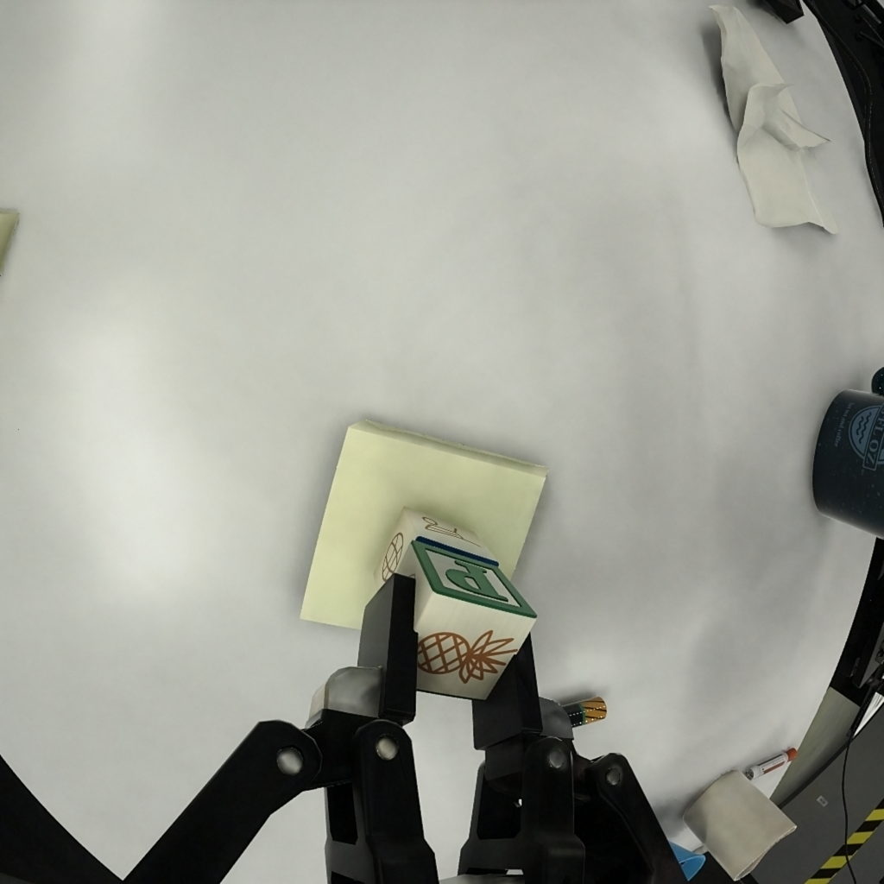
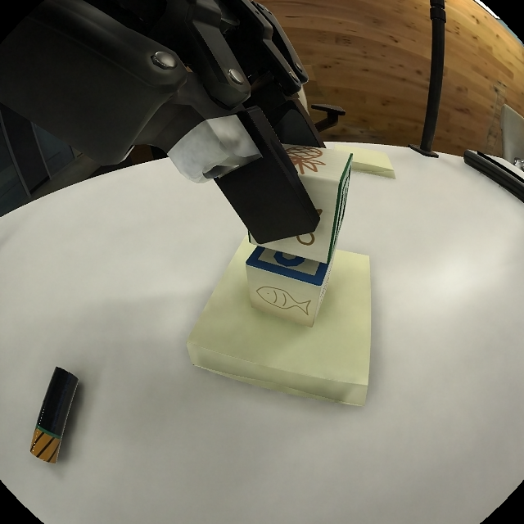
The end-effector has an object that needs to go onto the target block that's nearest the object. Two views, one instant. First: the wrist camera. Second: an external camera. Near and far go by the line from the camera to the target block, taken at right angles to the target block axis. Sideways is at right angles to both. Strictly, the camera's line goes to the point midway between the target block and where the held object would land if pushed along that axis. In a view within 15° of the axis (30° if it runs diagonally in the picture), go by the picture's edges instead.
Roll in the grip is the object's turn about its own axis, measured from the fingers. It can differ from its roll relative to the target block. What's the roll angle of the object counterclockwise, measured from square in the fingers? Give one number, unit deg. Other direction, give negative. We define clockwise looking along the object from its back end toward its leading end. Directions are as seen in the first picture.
0
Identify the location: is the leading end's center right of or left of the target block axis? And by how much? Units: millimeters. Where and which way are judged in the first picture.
left, 2.2 mm
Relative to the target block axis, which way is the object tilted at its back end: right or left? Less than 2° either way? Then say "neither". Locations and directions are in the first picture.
neither
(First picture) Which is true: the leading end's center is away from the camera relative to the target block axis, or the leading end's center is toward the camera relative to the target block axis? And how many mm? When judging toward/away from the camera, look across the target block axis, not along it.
toward, 3.1 mm
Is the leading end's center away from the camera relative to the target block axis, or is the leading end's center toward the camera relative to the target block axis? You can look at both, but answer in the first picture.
toward
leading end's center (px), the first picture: (436, 595)
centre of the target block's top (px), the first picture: (441, 589)
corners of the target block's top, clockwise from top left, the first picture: (417, 535), (500, 562), (462, 636), (381, 615)
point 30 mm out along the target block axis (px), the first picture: (468, 643)
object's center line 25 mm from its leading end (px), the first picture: (458, 642)
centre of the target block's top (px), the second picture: (295, 248)
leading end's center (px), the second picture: (300, 230)
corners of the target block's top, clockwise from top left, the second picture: (274, 221), (338, 236), (322, 285), (244, 262)
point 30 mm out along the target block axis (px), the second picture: (298, 177)
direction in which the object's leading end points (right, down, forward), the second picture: [0.06, 0.72, 0.69]
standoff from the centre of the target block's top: 6.4 mm
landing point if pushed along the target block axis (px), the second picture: (299, 243)
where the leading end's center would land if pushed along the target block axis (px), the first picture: (431, 585)
